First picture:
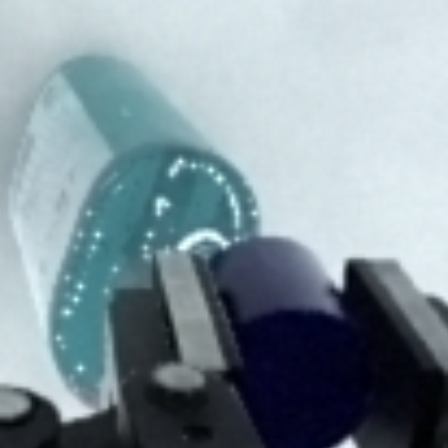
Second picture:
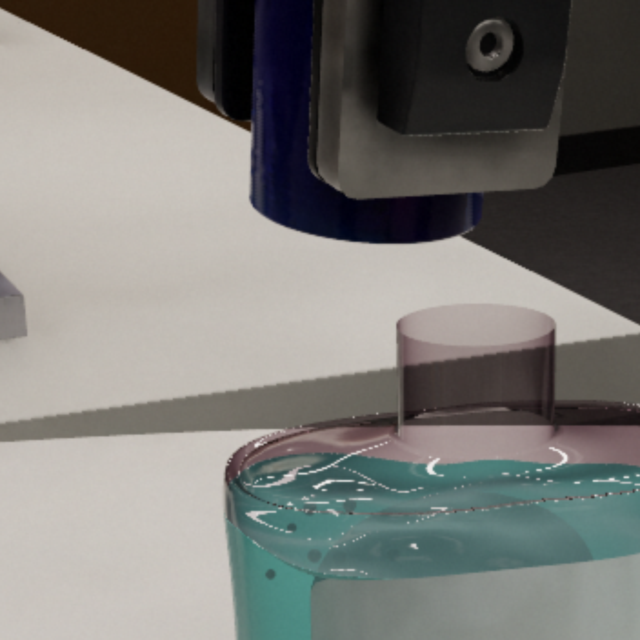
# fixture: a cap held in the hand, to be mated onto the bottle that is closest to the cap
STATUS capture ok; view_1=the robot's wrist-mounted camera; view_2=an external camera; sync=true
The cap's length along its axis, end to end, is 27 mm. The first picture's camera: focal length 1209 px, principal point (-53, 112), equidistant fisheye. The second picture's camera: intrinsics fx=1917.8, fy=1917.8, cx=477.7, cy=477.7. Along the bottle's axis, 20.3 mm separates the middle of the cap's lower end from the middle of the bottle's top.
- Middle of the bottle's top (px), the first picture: (159, 295)
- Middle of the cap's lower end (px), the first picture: (260, 304)
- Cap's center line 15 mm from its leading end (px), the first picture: (276, 350)
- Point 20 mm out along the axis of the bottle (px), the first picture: (185, 344)
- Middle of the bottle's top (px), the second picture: (478, 430)
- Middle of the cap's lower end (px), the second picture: (365, 208)
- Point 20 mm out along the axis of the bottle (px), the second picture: (477, 225)
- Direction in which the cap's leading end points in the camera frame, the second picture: [-0.10, 0.90, 0.42]
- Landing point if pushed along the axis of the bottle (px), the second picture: (371, 410)
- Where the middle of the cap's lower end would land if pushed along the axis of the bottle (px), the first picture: (226, 258)
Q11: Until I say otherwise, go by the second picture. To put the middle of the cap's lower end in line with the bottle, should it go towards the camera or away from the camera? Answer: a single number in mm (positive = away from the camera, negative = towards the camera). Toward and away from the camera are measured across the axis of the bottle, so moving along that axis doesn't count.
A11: -6.7
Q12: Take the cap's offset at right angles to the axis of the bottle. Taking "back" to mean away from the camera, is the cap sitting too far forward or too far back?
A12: too far back
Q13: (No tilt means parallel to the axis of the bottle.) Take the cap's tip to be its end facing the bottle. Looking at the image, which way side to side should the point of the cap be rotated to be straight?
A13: Right
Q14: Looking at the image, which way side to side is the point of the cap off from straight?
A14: Left
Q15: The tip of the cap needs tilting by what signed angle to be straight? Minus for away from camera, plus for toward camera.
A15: +5°
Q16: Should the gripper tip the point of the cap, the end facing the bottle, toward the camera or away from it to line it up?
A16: Toward the camera
